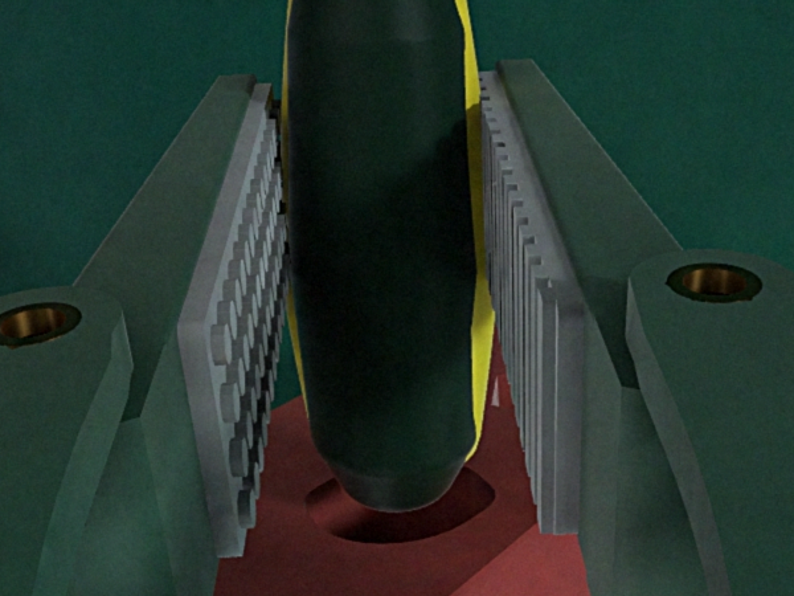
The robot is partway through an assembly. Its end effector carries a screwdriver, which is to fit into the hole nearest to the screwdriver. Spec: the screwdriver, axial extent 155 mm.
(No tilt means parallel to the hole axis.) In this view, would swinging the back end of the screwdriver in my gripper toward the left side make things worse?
No
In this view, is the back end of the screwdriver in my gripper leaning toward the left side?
No
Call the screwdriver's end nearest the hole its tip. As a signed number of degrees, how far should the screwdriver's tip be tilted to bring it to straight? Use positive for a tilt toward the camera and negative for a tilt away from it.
+4°
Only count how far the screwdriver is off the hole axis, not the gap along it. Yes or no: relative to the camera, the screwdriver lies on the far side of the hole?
No
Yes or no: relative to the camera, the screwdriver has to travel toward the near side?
No
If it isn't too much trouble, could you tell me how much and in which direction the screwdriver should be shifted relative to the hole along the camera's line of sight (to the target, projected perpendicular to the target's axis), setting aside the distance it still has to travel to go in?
3 mm away from the camera
